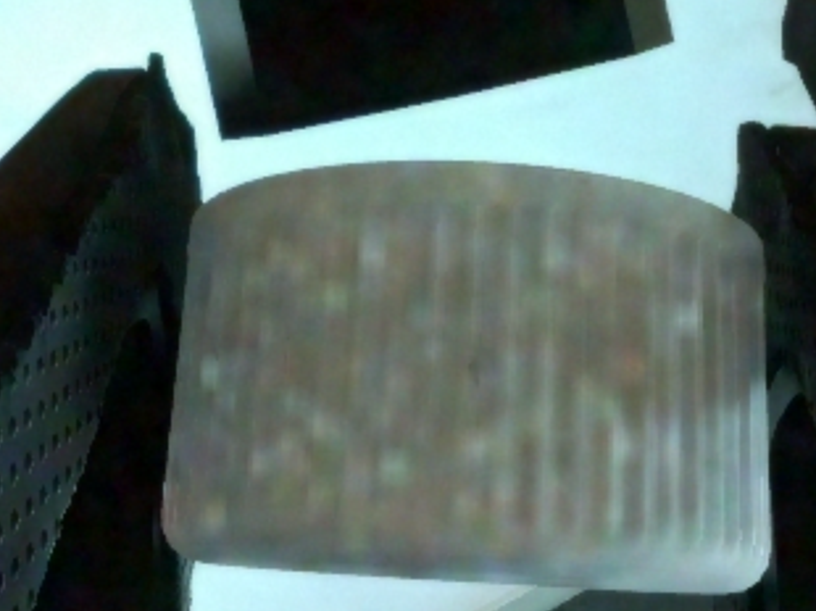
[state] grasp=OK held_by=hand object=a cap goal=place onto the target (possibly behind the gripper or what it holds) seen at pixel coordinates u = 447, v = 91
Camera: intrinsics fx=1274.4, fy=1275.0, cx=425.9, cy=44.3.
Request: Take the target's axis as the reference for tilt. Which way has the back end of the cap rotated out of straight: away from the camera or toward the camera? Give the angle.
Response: Toward the camera, 24°

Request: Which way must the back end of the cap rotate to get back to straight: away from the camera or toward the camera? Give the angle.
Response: Away from the camera, 24°

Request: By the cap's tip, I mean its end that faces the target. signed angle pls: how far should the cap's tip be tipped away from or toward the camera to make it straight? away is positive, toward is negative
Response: -24°

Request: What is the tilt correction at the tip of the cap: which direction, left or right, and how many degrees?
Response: Left, 14°

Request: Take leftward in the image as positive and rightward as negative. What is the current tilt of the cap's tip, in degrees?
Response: -14°
